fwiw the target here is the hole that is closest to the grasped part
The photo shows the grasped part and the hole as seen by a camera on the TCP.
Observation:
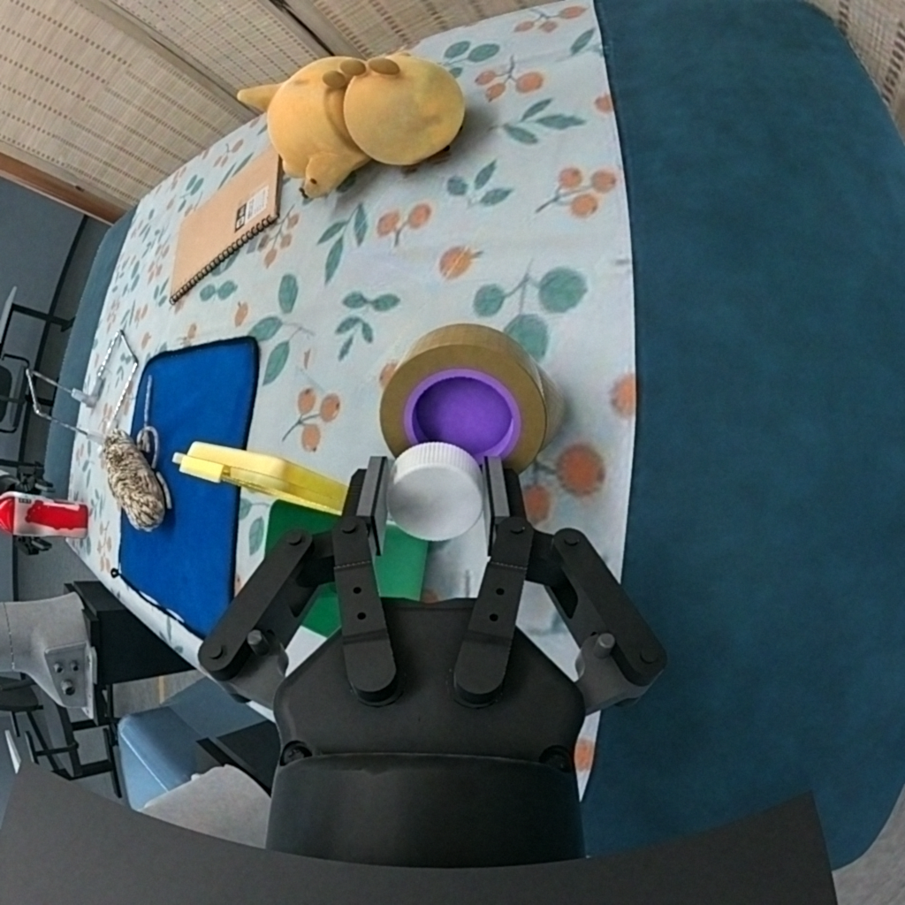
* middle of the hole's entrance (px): (461, 424)
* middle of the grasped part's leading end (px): (436, 482)
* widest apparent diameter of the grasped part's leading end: 93 px
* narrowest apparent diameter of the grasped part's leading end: 76 px
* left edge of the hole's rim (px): (412, 413)
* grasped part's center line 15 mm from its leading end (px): (435, 503)
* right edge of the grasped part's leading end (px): (481, 489)
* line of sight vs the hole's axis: 27.9°
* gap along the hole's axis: 2.5 mm
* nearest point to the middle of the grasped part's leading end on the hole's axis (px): (461, 426)

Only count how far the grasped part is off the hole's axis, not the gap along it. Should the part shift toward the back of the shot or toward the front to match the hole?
Toward the front
